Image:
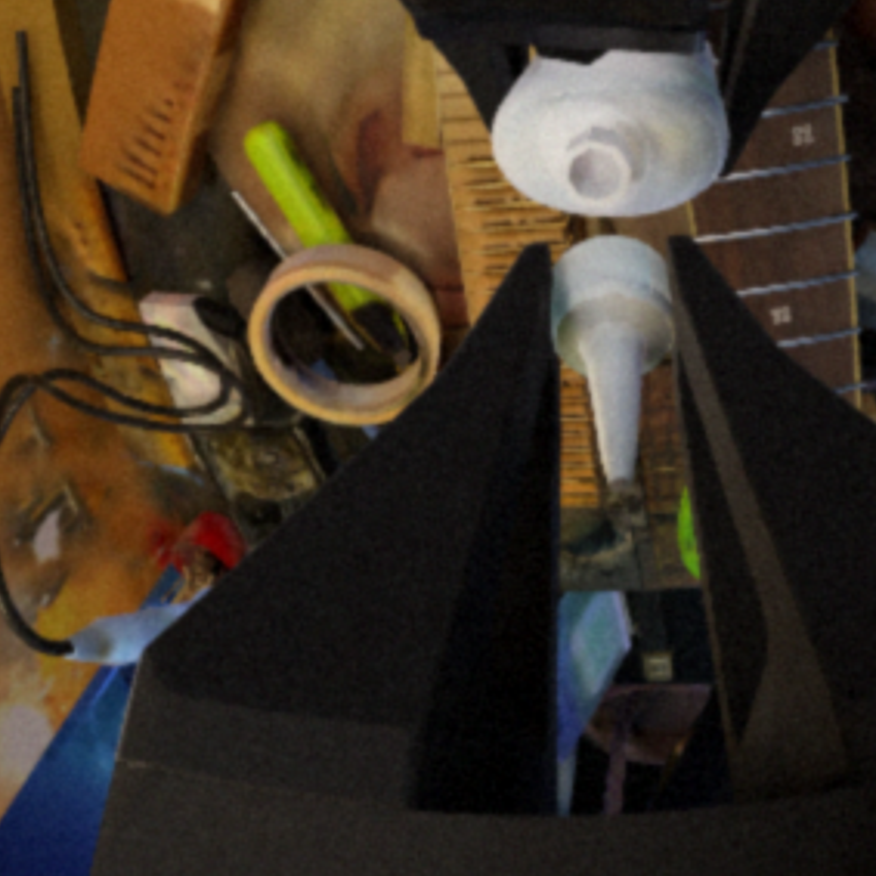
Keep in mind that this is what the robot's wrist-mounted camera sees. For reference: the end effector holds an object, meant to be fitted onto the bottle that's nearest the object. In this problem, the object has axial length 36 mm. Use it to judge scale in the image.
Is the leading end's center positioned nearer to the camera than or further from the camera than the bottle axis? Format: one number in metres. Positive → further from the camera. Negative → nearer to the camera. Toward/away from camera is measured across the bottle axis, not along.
0.0030

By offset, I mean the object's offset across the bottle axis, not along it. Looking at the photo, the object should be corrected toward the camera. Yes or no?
Yes

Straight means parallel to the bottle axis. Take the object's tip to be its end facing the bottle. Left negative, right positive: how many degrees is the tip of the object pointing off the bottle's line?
-7°

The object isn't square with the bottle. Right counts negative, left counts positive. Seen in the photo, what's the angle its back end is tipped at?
-7°

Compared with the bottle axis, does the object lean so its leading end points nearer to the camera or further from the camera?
Nearer

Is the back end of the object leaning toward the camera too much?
No
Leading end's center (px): (610, 285)
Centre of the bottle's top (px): (595, 174)
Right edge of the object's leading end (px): (669, 292)
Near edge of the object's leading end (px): (623, 236)
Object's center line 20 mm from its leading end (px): (615, 385)
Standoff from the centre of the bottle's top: 0.0314 m
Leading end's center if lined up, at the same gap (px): (572, 257)
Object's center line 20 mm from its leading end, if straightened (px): (597, 366)
